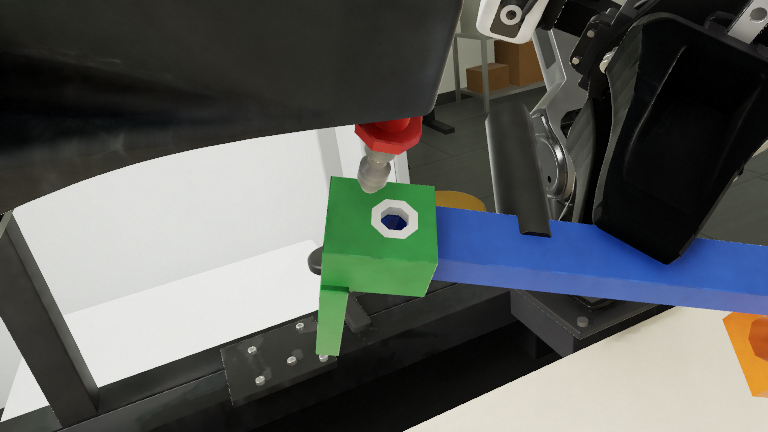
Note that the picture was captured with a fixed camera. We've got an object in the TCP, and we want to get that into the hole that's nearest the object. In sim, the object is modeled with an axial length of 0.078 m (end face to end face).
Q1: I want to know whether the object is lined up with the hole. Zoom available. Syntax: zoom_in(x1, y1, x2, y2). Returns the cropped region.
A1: zoom_in(210, 80, 440, 310)
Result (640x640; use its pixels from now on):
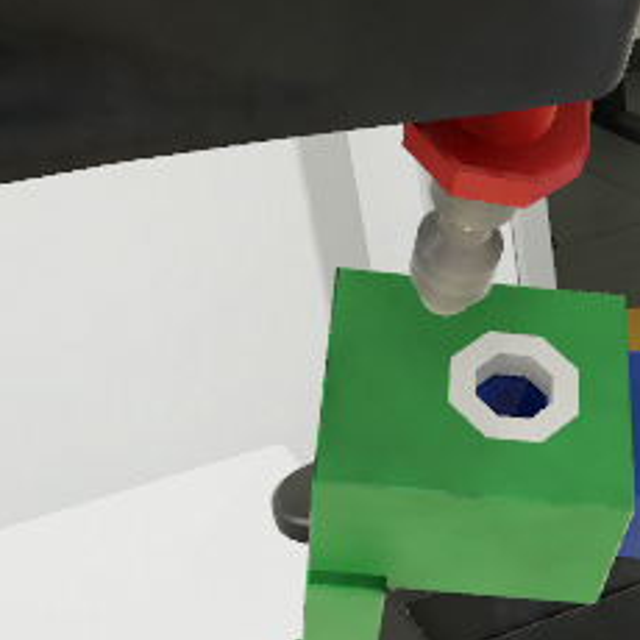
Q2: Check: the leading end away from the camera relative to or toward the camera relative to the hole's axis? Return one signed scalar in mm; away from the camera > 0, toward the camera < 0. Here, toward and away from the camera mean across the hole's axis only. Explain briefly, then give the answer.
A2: Leading end at (442, 298), hole at (514, 386)
Gap along the axis ≈ 17.2 mm
Pushed straight in, it lands at (421, 430)
Its miss has a component of 61.9 px toward the camera
Scale that way ≈ 9.83 px/mm
Offset = 61.9 / 9.83 = 6.3 mm
Answer: -6.3
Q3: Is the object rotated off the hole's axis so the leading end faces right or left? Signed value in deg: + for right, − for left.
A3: -4
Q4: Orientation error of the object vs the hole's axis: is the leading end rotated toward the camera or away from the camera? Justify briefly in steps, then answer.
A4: If it were straight, the object would be seen about 39° from end-on
It's seen about 35° from end-on
Its tail end leans 39 - 35 = 4° toward the camera, so its leading end points away from the camera
Answer: Away
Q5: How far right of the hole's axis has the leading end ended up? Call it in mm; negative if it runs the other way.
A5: -6.8
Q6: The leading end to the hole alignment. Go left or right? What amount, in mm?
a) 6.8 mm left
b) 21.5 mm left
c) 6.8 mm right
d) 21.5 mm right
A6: c
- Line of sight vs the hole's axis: 36°
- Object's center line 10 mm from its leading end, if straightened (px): (458, 204)
